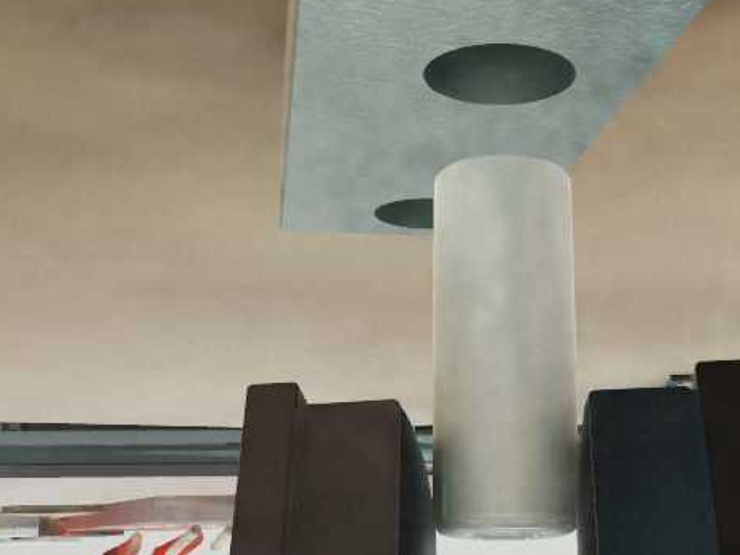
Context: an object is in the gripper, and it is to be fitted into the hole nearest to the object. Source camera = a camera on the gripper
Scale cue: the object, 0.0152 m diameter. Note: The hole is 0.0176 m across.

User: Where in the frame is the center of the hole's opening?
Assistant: [499, 76]
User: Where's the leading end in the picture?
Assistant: [502, 181]
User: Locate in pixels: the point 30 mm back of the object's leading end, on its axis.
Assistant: [505, 447]
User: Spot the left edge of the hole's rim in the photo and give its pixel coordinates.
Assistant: [423, 76]
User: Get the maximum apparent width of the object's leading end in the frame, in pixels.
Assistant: 136 px
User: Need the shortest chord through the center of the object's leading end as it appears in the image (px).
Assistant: 54 px
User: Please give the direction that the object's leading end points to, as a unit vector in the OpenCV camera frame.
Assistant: [-0.02, -0.95, 0.30]
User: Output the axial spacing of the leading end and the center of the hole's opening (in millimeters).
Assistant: 13.3 mm
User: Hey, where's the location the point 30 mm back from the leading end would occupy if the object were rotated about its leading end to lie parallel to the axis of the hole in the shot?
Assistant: [505, 451]
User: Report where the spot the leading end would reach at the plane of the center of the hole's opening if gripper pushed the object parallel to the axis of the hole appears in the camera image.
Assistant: [501, 70]
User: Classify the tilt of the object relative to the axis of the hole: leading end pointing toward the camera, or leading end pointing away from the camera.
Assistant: away
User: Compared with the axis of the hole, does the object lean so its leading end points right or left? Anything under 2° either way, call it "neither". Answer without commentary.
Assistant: neither
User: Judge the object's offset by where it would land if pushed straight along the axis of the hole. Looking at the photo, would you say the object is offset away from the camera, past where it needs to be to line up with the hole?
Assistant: No
